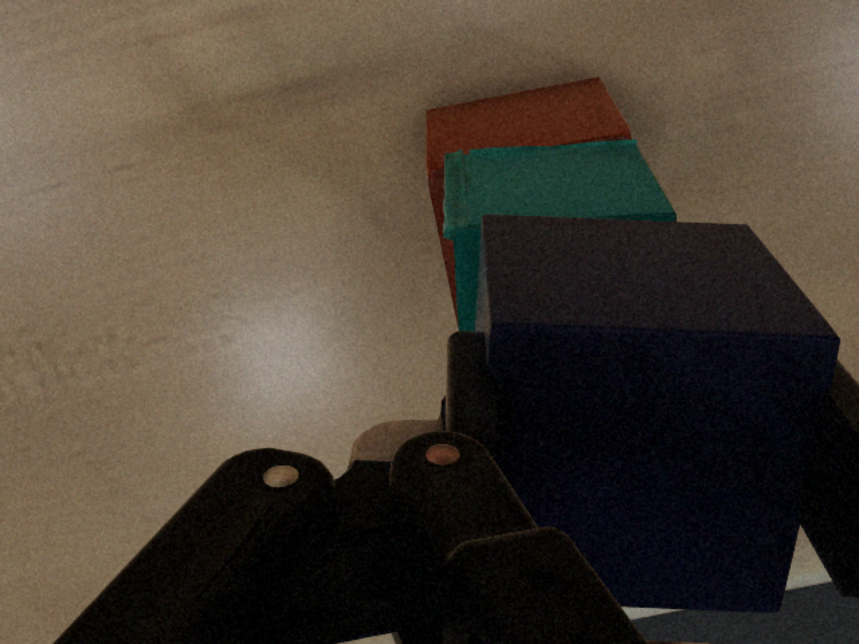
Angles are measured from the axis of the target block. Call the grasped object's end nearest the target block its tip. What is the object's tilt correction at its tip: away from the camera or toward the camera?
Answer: The tip needs 4° toward the camera.
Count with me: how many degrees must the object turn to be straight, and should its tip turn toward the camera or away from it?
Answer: 4 degrees, toward the camera.
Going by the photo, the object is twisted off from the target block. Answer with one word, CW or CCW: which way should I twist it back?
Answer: CCW
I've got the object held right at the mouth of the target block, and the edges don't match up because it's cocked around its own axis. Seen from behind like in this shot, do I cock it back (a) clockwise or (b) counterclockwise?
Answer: b
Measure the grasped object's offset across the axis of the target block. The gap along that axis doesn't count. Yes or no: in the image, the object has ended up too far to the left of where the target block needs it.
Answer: No
